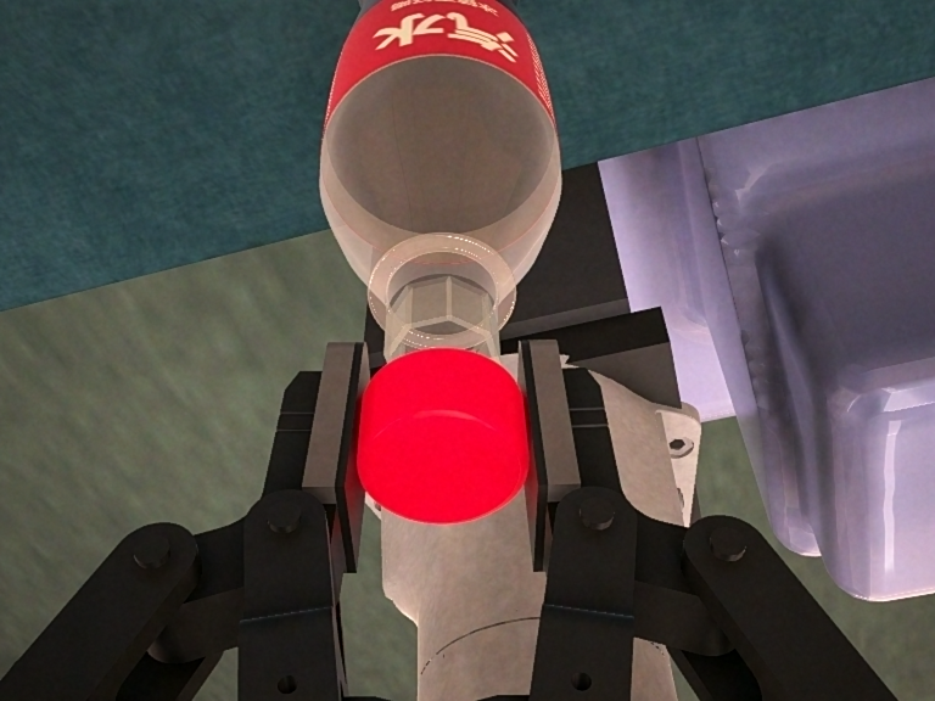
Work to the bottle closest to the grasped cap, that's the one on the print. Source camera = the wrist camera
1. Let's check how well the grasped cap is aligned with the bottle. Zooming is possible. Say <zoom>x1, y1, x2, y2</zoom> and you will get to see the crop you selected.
<zoom>250, 200, 610, 560</zoom>
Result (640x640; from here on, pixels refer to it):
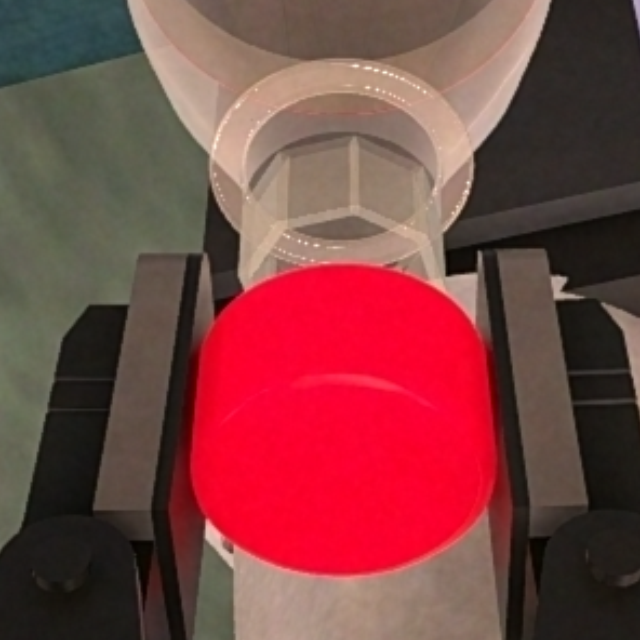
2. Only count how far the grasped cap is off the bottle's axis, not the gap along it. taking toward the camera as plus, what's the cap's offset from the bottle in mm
+9 mm
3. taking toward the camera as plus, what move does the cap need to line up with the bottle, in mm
-9 mm
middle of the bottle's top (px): (342, 285)
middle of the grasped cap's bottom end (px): (343, 363)
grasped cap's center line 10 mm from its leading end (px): (343, 435)
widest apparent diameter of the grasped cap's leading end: 285 px
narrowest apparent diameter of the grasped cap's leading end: 205 px
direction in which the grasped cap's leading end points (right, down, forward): [-0.02, -0.66, 0.75]
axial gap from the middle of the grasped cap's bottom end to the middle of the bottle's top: 22 mm
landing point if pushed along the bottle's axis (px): (343, 223)
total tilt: 0.6°
